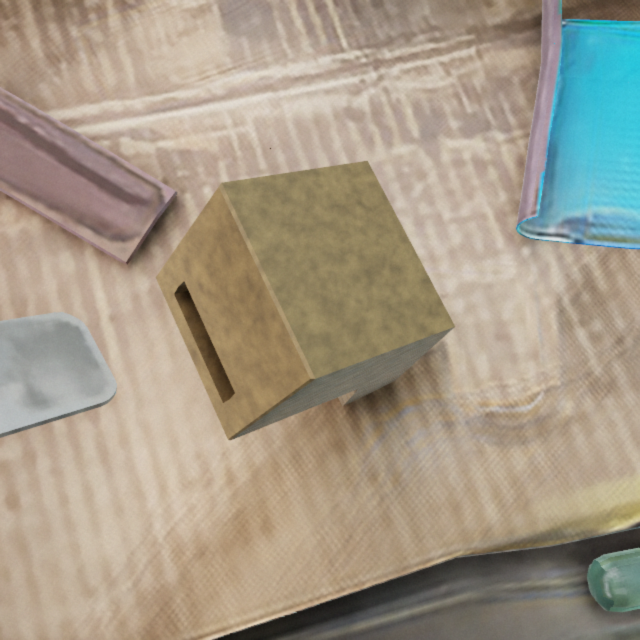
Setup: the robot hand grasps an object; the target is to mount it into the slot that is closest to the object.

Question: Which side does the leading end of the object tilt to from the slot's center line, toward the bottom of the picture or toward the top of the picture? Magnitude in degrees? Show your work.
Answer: Leading end at [100, 354]
10 mm back along its center line: [53, 365]
If it were straight, that would be at [52, 368]
The difference has a component of 2.2 px toward the top of the picture
At about 5.16 px/mm, that's 2.2 / 5.16 = 0.4 mm
Its rear end leans asin(0.4 / 10) = 2° that way, so its leading end points toward the bottom of the picture
=> down, 2°
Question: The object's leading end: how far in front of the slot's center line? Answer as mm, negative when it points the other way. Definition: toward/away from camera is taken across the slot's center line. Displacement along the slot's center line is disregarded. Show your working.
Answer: Leading end at [100, 354], slot at [203, 341]
Gap along the axis ≈ 27.8 mm
Pushed straight in, it lands at [216, 321]
Its miss has a component of 18.7 px toward the viewer
Scale that way ≈ 2.12 px/mm
Offset = 18.7 / 2.12 = 8.8 mm
=> 8.8
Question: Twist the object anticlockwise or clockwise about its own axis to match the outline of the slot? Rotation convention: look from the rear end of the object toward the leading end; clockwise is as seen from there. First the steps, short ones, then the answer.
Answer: Across its leading end, its midline runs from [81, 318] to [120, 392]
Matched to the slot, that would run from [84, 312] to [117, 396]
So it's rolled about 13° anticlockwise
=> clockwise
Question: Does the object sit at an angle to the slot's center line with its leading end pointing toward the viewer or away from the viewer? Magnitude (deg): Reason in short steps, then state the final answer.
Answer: If it were straight, the object would be seen about 69° from end-on
It's seen about 65° from end-on
Its rear end leans 69 - 65 = 4° toward the viewer, so its leading end points away from the viewer
=> away, 4°
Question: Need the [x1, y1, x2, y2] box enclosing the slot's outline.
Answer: [173, 279, 235, 404]
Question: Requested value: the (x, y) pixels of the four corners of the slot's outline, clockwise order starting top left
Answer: [183, 279], [235, 394], [223, 404], [173, 293]
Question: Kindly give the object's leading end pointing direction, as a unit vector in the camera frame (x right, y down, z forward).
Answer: [0.73, -0.18, 0.66]
